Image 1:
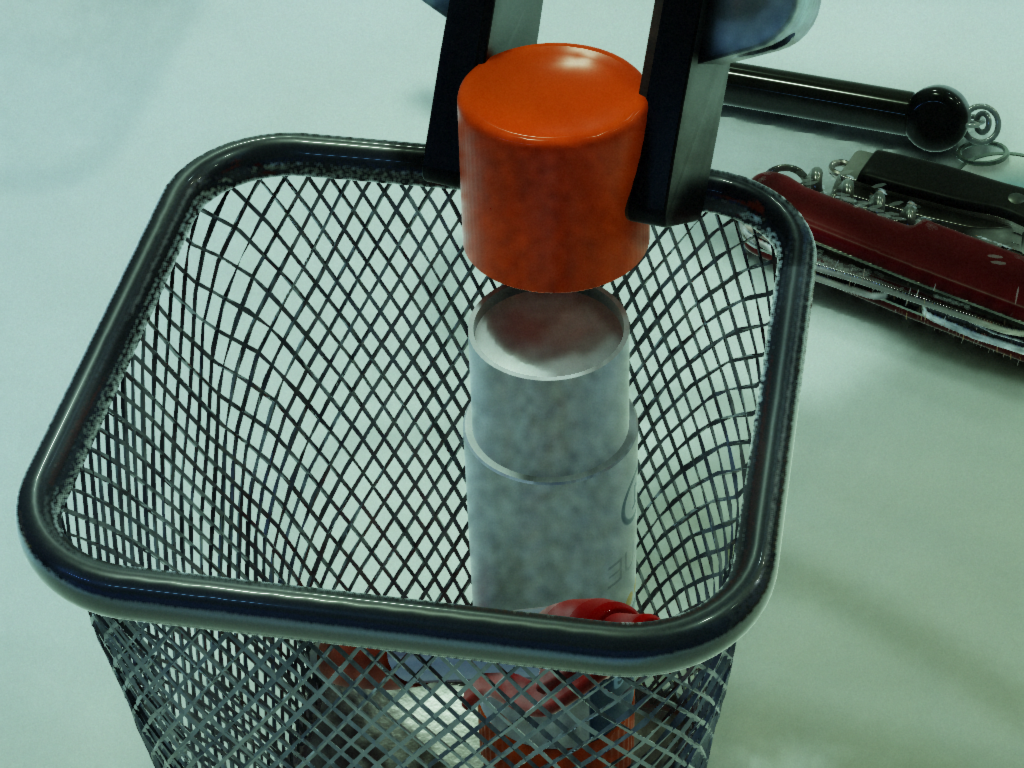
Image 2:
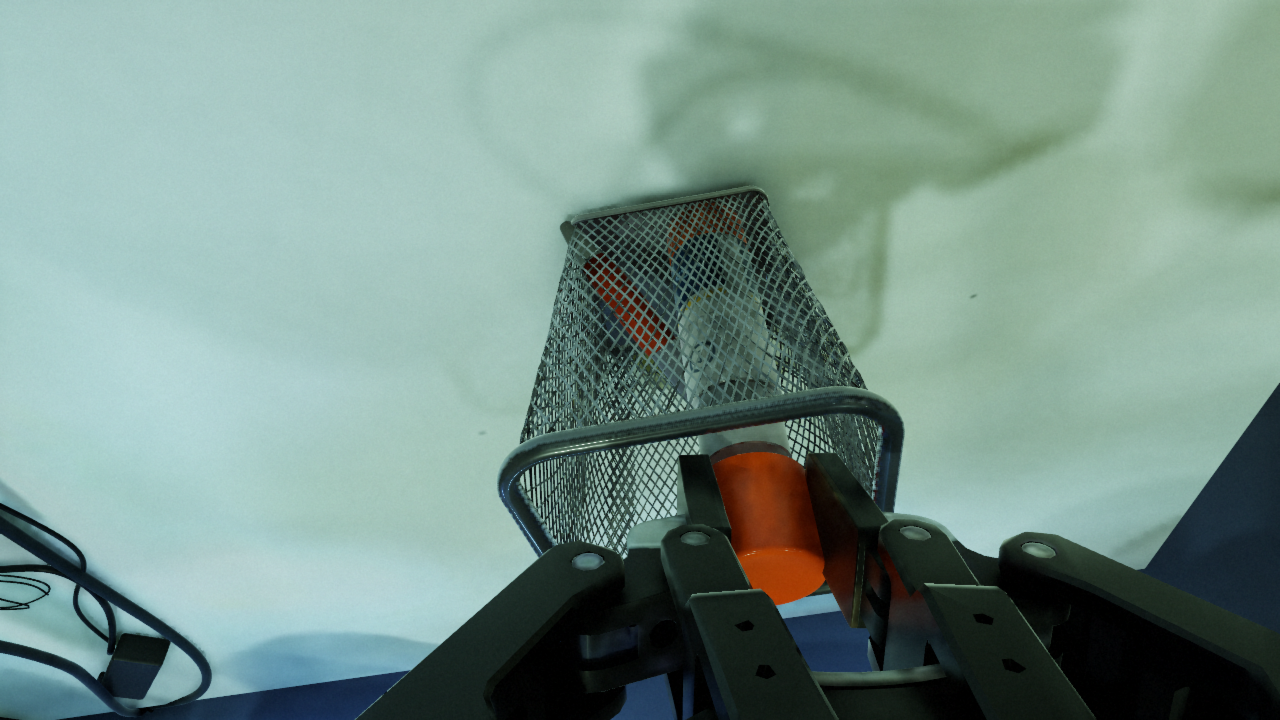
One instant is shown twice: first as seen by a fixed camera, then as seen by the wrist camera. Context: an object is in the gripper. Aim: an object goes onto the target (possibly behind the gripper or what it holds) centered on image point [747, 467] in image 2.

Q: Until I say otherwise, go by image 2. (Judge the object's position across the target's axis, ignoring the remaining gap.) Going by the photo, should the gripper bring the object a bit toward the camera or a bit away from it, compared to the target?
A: A bit away from the camera, 7.8 mm.
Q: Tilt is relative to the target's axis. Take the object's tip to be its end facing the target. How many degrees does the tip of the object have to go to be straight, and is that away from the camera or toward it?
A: 3°, toward the camera
